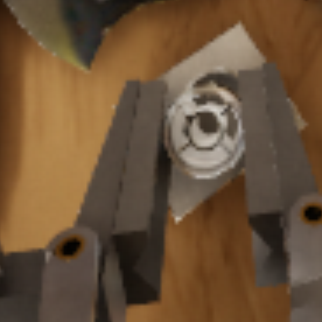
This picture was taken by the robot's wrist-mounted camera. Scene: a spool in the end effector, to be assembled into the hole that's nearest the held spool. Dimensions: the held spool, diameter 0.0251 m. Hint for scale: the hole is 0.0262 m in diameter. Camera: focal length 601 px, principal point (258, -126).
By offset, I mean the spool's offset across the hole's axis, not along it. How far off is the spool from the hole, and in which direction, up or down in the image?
4.2 mm down

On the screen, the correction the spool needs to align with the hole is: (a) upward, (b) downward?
(a) upward

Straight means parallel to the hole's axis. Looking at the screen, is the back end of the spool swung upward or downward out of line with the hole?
downward

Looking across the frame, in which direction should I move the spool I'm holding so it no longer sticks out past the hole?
To the right.
